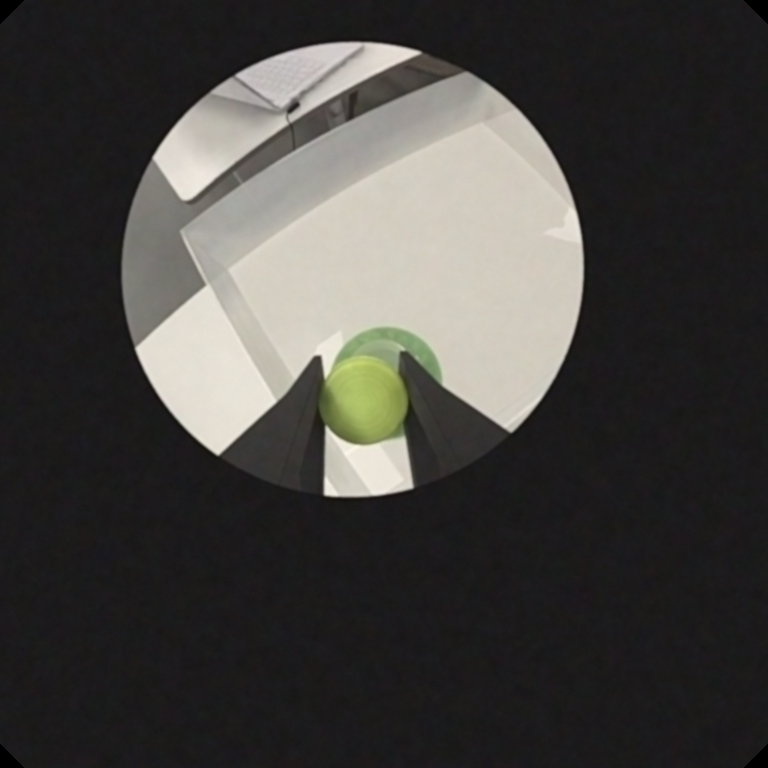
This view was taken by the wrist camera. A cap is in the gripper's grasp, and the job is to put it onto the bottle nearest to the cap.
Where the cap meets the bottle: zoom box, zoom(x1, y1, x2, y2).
zoom(280, 310, 470, 500)
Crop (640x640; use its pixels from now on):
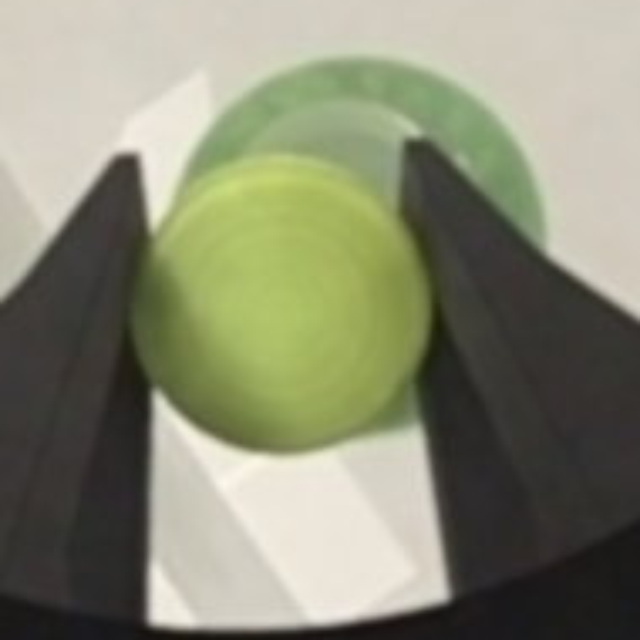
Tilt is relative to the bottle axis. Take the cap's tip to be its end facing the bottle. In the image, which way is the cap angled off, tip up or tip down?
Tip up
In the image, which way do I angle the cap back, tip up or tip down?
Tip down
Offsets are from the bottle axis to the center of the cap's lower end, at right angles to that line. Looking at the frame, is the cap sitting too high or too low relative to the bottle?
Too low
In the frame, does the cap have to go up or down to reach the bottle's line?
It has to go up in the frame.
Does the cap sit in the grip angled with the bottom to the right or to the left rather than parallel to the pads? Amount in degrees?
Right, 0.7°
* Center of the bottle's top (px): (333, 199)
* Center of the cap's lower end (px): (280, 298)
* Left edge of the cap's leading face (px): (138, 301)
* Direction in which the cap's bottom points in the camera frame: [-0.06, -0.08, 0.99]
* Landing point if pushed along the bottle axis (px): (300, 309)
